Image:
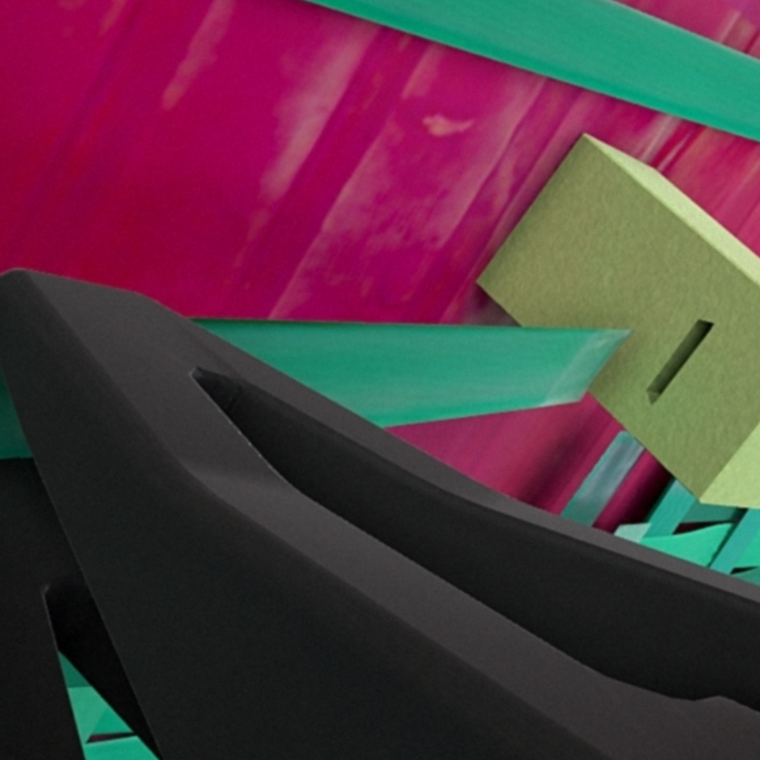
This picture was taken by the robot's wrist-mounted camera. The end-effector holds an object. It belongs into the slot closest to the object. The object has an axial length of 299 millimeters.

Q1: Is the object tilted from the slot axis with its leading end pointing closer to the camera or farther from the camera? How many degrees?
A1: farther, 14 degrees
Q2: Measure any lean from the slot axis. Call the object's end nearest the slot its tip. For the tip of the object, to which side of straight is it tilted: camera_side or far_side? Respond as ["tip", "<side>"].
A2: ["tip", "far_side"]
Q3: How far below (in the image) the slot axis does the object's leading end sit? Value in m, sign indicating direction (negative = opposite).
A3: 0.0039
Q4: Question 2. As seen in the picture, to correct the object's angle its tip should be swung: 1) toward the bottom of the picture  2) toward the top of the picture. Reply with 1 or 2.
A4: 1
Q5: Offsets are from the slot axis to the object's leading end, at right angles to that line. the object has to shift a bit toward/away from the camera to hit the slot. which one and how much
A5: toward, 11.5 mm
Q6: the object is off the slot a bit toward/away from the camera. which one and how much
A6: away, 11.5 mm
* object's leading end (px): (605, 364)
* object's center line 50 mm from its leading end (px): (495, 369)
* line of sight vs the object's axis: 17 degrees
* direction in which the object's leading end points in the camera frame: [0.28, 0.01, 0.96]
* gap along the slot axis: 0.0026 m
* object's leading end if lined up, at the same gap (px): (670, 357)
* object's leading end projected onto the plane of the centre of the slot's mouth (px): (613, 366)
